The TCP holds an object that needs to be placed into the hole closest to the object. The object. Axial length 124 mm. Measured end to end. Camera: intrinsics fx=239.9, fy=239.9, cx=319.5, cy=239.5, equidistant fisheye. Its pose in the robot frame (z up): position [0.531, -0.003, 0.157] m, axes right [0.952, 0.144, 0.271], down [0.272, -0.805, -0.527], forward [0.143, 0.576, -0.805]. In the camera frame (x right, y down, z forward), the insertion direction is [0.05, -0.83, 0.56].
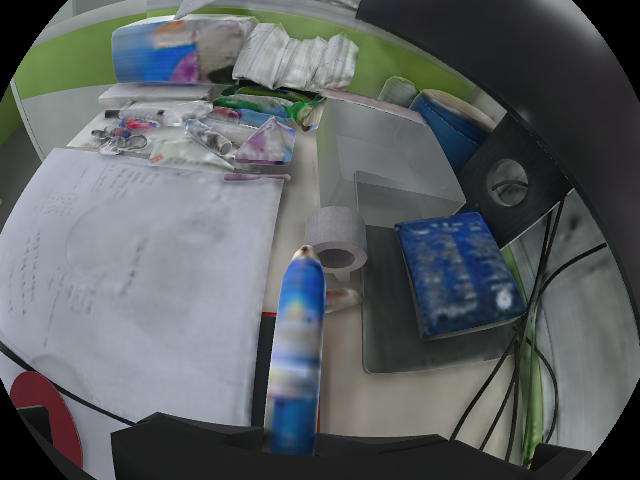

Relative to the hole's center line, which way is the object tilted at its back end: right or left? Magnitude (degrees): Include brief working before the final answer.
Leading end at (307, 247)
50 mm back along its center line: (298, 333)
If it were straight, that would be at (300, 333)
The difference has a component of 1.7 px left
At about 2.04 px/mm, that's 1.7 / 2.04 = 0.8 mm
Its back end leans asin(0.8 / 50) = 1° that way, so its leading end points right
Final answer: 1 deg left
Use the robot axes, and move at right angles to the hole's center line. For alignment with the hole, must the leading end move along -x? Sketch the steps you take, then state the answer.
Move right ≈ 16.9 mm, along [0.96, 0.10, 0.25]
Move to the far side ≈ 13.4 mm, along [0.25, 0.02, -0.97]
x: 16.9 × 0.96 + 13.4 × 0.25 = 19.6 mm
Final answer: No
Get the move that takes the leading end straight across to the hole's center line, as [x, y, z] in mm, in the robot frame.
[19.6, 2.0, -8.7]
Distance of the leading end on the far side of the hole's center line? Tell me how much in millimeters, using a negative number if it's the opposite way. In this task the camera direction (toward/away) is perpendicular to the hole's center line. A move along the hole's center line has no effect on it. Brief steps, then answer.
Leading end at (307, 247), hole at (334, 259)
Gap along the axis ≈ 0.8 mm
Pushed straight in, it lands at (307, 246)
Its miss has a component of 11.4 px to the near side
Scale that way ≈ 0.85 px/mm
Offset = 11.4 / 0.85 = 13.4 mm
Final answer: -13.4
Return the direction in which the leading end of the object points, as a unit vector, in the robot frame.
[-0.08, 1.00, 0.00]
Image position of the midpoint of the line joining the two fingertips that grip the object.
(287, 441)
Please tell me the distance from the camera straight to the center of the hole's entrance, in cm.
15.1 cm
